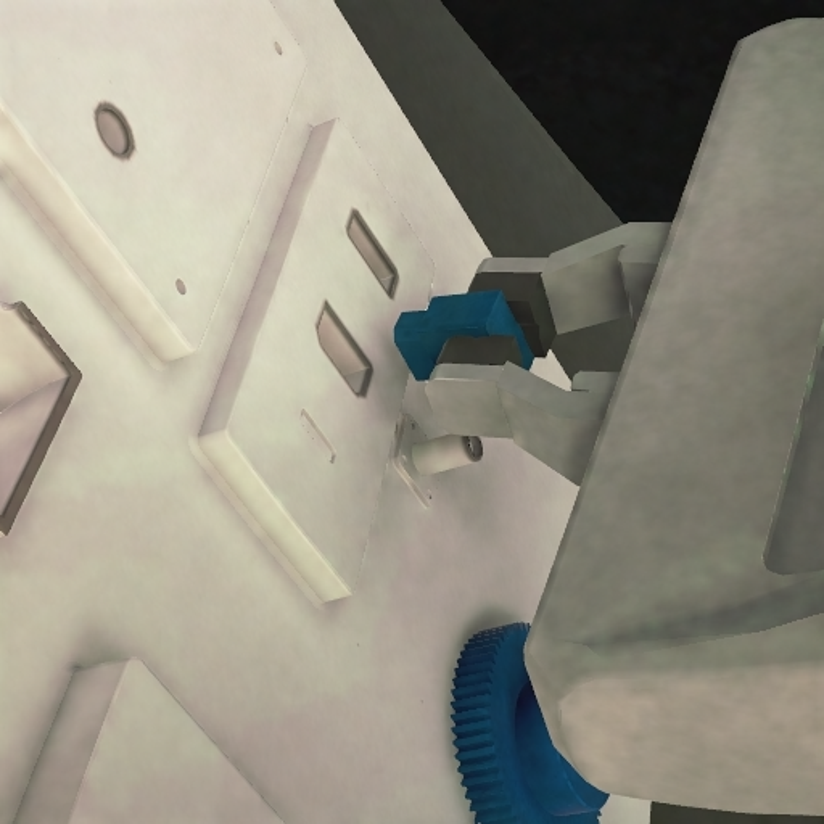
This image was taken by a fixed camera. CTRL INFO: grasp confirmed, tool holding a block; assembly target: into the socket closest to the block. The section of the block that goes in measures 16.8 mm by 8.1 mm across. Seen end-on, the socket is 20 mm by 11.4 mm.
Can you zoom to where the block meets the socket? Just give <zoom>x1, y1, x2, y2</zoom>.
<zoom>290, 250, 470, 430</zoom>
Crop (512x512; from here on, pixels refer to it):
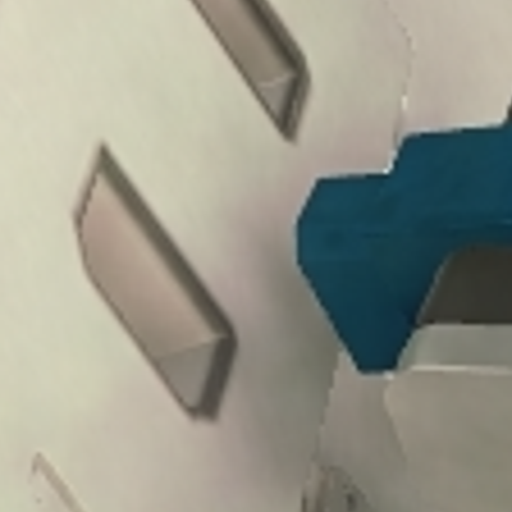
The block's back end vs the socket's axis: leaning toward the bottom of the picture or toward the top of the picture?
Down
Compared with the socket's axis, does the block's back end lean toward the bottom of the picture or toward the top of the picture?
Down
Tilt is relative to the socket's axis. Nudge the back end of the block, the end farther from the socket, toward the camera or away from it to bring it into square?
Away from it
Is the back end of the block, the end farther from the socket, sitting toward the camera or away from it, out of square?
Toward the camera
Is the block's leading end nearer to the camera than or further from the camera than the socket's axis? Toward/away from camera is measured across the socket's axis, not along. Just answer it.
Further
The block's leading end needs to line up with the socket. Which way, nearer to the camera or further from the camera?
Nearer
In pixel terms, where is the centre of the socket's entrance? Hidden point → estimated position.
x=154, y=293
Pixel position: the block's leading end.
x=343, y=285
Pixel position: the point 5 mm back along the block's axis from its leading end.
x=396, y=280
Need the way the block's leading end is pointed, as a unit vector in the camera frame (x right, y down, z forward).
[-0.86, 0.06, 0.51]
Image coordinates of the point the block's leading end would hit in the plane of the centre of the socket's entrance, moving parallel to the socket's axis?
x=229, y=323
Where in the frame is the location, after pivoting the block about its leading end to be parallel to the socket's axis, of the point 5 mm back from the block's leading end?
x=396, y=267
